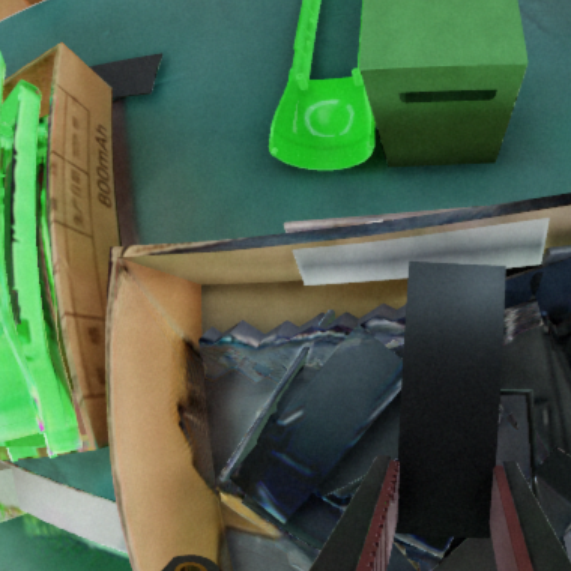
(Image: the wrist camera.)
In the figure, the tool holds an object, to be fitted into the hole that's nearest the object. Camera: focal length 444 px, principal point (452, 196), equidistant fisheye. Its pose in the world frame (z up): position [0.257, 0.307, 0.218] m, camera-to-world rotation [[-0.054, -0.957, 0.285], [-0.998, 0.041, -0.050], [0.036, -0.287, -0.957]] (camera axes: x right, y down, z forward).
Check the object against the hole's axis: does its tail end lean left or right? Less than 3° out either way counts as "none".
Left
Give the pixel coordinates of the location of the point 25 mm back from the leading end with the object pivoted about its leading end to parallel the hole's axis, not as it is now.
(461, 341)
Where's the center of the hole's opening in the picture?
(447, 96)
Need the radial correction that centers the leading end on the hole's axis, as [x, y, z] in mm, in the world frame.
[0.0, -0.2, -2.8]
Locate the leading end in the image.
(457, 264)
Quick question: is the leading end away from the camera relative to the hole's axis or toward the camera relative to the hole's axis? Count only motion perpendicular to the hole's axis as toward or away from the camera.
Toward
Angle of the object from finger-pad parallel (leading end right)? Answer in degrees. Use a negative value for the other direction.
0
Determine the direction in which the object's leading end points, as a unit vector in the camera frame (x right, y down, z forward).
[0.05, -0.96, 0.27]
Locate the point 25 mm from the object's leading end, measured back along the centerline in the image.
(453, 341)
